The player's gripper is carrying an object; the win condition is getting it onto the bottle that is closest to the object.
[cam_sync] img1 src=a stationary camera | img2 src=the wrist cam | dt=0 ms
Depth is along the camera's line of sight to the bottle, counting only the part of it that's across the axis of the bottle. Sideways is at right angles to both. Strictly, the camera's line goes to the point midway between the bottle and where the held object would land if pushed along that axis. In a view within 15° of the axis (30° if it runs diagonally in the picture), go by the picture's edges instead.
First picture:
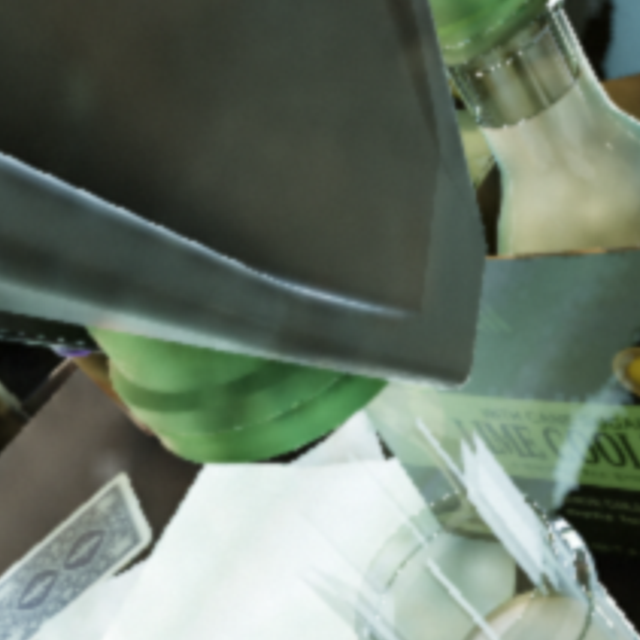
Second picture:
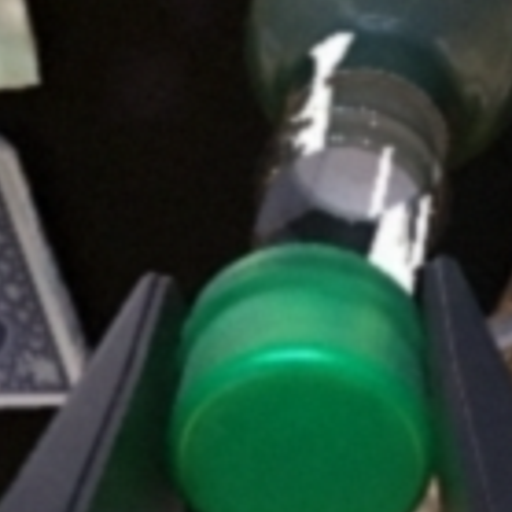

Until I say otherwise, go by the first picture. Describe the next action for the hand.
Swing the object's back end 8° left and 4° away from the camera, pivoting on its leading end. Move the object 1.9 mm left and 1.3 mm towards the camera. Then slide it straight on.

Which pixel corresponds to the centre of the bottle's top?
[384, 502]

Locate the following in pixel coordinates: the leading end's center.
[286, 355]

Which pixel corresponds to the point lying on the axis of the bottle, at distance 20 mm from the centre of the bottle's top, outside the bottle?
[258, 358]

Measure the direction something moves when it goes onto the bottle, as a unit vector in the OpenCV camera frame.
[0.54, 0.62, 0.58]

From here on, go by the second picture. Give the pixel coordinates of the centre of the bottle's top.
[331, 275]

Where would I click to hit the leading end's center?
[305, 350]

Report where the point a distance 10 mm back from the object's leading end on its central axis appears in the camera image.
[302, 405]

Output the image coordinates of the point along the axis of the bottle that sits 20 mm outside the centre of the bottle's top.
[305, 381]

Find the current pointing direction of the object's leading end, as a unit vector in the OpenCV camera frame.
[0.07, -0.56, 0.83]

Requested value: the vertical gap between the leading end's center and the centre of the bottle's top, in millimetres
17.8

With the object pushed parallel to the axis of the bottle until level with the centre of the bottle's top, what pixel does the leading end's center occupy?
[328, 259]

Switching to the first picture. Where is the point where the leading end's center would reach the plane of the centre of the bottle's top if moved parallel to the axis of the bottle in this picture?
[394, 482]

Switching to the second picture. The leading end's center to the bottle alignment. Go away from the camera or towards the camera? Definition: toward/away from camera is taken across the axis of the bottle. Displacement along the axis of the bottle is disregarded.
away

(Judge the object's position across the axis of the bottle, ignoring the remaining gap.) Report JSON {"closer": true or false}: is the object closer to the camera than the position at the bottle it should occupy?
{"closer": true}
